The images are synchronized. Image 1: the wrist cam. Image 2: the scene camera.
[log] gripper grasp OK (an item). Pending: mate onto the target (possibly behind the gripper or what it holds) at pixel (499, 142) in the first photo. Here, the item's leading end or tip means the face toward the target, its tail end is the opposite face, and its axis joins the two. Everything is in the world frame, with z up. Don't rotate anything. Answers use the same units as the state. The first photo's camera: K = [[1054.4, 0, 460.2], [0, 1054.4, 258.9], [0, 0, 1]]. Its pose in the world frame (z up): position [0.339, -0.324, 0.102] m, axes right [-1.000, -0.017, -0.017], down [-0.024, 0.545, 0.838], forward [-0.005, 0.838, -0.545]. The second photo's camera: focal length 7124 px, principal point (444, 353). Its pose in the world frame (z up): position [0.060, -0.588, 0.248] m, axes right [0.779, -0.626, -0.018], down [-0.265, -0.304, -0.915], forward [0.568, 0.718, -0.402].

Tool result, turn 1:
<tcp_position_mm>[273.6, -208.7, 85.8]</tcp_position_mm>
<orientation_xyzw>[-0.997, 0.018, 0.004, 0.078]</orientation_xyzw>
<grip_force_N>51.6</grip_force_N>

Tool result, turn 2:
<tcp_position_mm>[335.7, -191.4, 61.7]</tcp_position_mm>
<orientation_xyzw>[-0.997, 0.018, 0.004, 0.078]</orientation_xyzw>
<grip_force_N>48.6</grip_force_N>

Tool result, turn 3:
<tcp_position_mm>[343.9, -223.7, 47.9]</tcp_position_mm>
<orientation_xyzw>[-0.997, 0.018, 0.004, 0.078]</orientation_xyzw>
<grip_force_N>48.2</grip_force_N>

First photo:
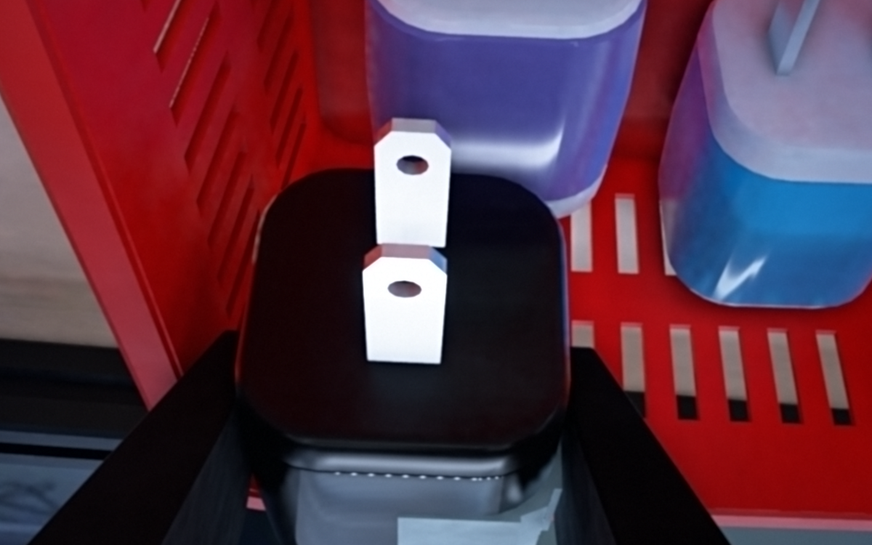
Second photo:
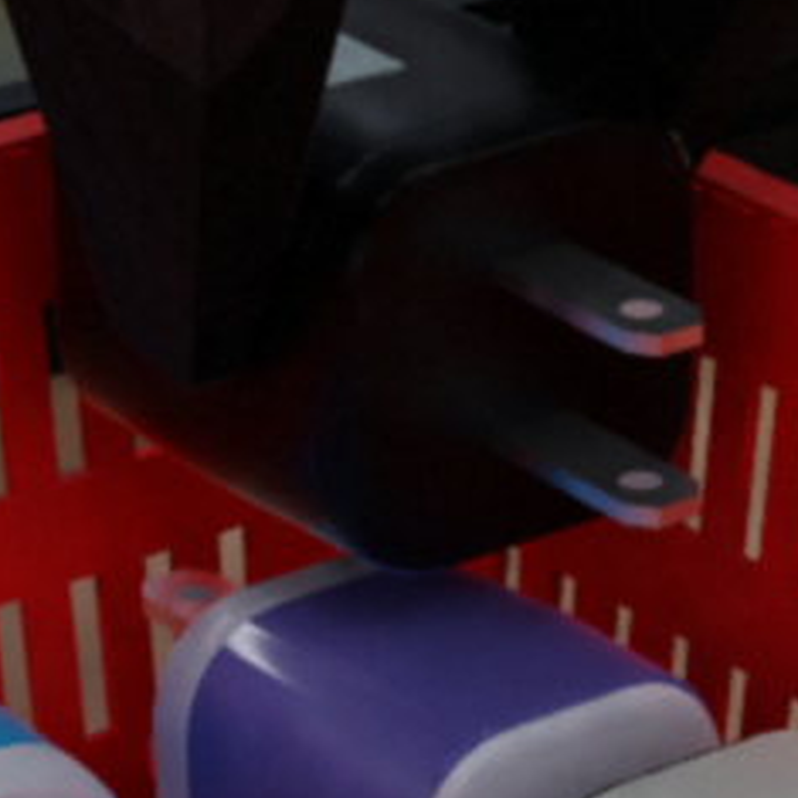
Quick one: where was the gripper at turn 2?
[335.7, -191.4, 61.7]
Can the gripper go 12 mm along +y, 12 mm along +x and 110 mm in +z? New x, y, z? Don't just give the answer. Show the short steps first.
Now at [343.9, -223.7, 47.9]
Move by [12.0, 12.0, 110.0]
x: 343.9 + 12.0 = 355.9
y: -223.7 + 12.0 = -211.7
z: 47.9 + 110.0 = 157.9
So: [355.9, -211.7, 157.9]
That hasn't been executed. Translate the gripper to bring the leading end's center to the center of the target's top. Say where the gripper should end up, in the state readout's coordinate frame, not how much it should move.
[334.8, -242.1, 44.8]
